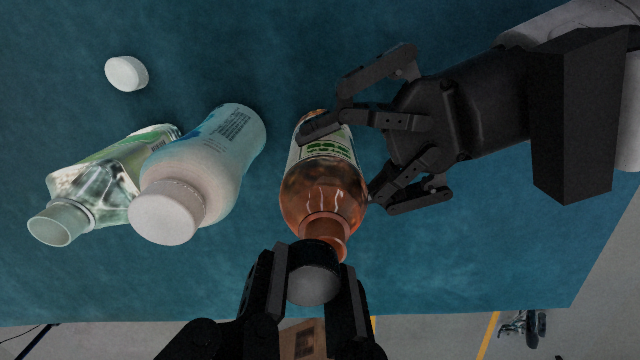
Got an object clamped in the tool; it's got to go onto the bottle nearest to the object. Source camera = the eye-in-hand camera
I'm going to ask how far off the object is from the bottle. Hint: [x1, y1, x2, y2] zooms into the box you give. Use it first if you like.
[240, 200, 370, 330]
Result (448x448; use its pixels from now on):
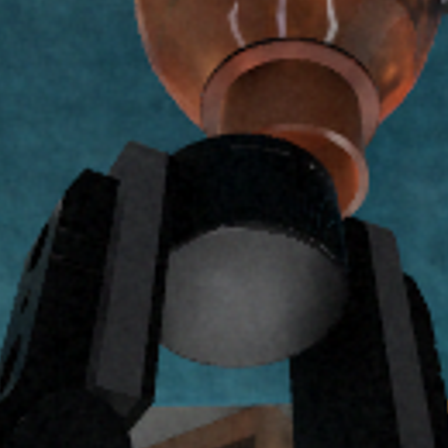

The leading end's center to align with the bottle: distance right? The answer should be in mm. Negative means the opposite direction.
+8.1

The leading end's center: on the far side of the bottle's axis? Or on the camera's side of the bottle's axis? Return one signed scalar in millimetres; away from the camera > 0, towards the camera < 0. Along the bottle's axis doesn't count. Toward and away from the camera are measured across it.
-3.3

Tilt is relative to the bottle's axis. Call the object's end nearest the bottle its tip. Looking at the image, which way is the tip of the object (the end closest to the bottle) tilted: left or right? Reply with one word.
left

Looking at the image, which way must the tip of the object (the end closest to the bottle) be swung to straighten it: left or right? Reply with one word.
right

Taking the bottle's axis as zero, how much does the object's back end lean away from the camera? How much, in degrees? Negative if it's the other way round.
-1
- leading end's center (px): (239, 207)
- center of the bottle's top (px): (291, 182)
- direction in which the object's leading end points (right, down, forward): [-0.06, -0.48, 0.87]
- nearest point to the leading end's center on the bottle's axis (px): (292, 222)
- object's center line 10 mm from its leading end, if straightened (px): (237, 260)
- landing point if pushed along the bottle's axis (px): (241, 166)
